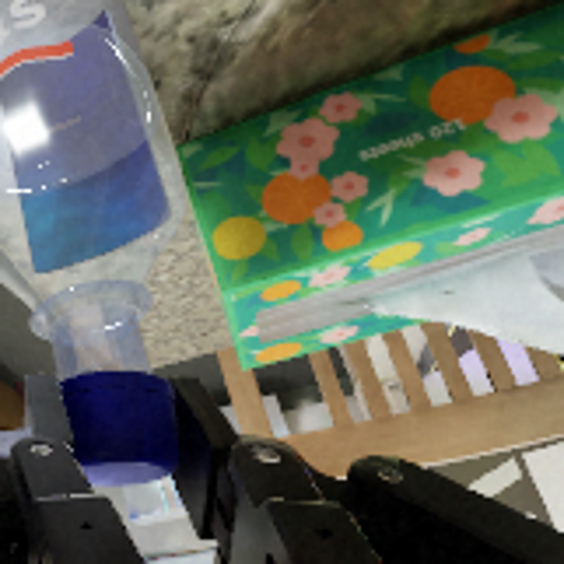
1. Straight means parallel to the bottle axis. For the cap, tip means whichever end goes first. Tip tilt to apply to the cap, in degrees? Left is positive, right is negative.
+9.2°
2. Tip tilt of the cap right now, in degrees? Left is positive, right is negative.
-9.2°
